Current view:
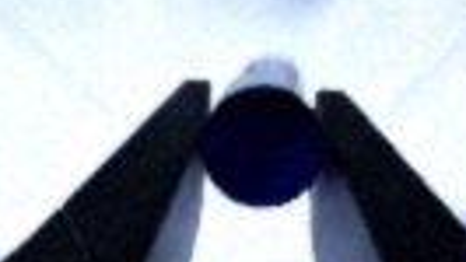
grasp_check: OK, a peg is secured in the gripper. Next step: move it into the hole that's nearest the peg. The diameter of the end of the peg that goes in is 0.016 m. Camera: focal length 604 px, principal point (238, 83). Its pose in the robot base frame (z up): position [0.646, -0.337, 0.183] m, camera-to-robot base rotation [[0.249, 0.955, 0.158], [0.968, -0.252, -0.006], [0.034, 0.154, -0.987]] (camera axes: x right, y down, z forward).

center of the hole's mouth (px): (272, 87)
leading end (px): (257, 109)
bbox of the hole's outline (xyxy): [238, 54, 305, 119]
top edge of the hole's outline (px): (272, 53)
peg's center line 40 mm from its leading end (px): (259, 136)
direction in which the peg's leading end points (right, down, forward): [0.02, -0.05, 1.00]
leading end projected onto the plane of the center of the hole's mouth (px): (250, 88)
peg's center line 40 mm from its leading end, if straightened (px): (275, 164)
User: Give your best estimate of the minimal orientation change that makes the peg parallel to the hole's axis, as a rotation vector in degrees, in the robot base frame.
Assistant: [-2, 6, 0]
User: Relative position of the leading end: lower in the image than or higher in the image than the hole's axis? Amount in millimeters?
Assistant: lower, 0.3 mm
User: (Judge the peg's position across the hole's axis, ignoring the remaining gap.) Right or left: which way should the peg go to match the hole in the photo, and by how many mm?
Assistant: Right, 5.5 mm
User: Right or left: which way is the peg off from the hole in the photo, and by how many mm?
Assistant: Left, 5.5 mm
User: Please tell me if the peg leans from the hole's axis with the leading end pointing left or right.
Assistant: right
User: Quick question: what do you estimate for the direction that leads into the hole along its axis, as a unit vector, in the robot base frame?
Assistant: [0.00, 0.00, -1.00]
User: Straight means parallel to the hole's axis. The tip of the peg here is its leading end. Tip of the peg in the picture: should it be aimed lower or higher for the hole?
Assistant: higher
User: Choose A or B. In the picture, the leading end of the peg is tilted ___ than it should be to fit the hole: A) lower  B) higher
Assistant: A
